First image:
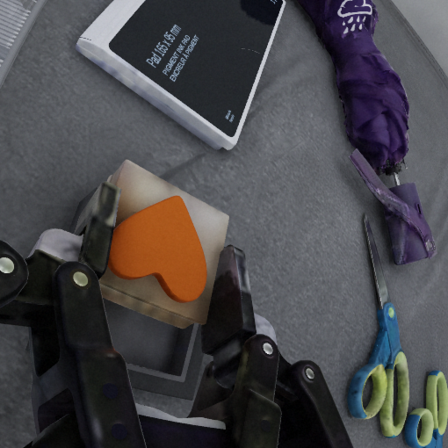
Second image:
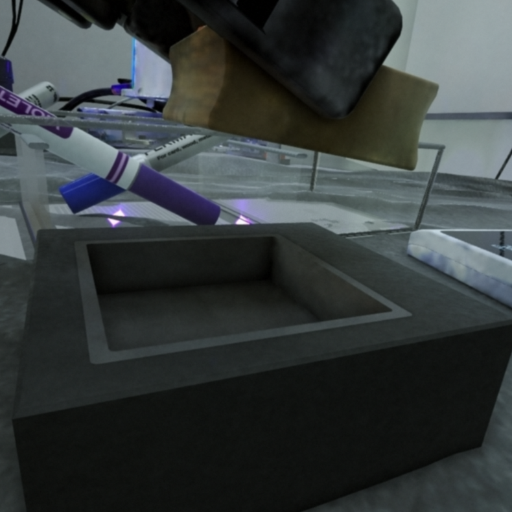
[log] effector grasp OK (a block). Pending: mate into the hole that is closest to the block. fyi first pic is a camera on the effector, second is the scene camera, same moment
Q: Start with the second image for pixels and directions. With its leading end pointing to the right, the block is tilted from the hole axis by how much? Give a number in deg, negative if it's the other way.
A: -6
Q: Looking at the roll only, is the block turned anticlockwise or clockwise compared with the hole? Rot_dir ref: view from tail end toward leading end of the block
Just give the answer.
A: Clockwise
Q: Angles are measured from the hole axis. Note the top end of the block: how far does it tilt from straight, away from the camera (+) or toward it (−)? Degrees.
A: 2°
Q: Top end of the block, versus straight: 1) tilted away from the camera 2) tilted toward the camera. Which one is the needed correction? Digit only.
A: 2
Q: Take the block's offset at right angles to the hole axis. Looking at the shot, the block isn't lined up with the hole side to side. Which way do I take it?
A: Left
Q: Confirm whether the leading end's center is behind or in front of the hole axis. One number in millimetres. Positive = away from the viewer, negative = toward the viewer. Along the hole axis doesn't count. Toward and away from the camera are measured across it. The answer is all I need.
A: +25.6
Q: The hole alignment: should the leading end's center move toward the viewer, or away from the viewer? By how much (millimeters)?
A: 25.6 mm toward
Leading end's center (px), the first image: (143, 253)
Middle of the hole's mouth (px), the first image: (145, 313)
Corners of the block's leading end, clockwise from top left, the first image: (108, 176), (205, 228), (182, 329), (66, 281)
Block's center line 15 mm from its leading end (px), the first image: (161, 244)
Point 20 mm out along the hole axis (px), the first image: (165, 314)
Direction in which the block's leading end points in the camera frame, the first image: [-0.56, 0.47, 0.68]
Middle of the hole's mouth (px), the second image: (221, 273)
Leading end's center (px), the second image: (275, 142)
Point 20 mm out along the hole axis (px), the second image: (225, 177)
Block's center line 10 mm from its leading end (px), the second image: (283, 100)
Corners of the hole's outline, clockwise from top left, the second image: (85, 243), (274, 236), (394, 311), (109, 352)
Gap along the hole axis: 26.1 mm
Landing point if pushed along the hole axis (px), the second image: (267, 243)
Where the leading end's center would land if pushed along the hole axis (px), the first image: (120, 260)
